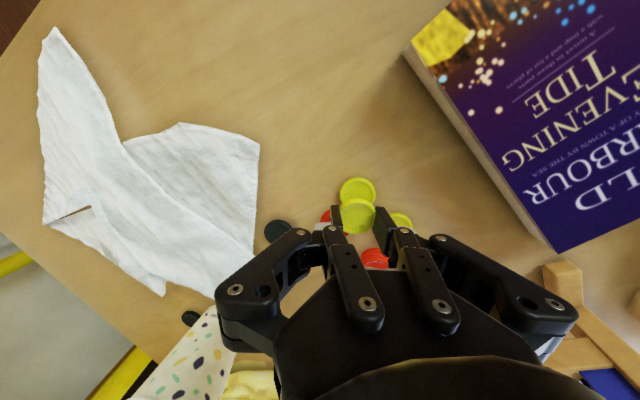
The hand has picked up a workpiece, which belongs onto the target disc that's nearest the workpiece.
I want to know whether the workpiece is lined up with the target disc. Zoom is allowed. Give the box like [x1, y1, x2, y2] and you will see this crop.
[300, 160, 400, 260]
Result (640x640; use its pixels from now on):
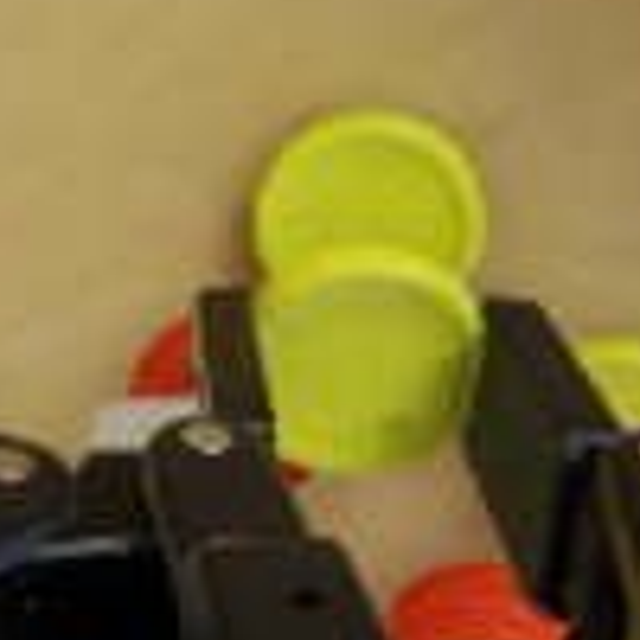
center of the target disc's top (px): (366, 231)
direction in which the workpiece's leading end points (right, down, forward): [0.02, -0.51, 0.86]
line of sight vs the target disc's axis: 24 deg
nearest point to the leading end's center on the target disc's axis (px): (368, 303)
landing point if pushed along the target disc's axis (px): (355, 274)

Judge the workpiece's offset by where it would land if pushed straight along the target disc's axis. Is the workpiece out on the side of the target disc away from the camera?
Yes

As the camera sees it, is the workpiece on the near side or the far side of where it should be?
the far side

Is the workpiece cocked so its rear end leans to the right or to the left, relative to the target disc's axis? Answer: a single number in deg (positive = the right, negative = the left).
6

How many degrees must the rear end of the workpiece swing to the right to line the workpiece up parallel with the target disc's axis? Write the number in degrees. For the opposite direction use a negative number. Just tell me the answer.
-6

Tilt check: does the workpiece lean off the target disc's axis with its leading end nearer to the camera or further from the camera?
nearer

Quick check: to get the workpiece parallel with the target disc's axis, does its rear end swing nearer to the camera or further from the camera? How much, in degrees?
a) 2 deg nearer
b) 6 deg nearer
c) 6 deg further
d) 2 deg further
b
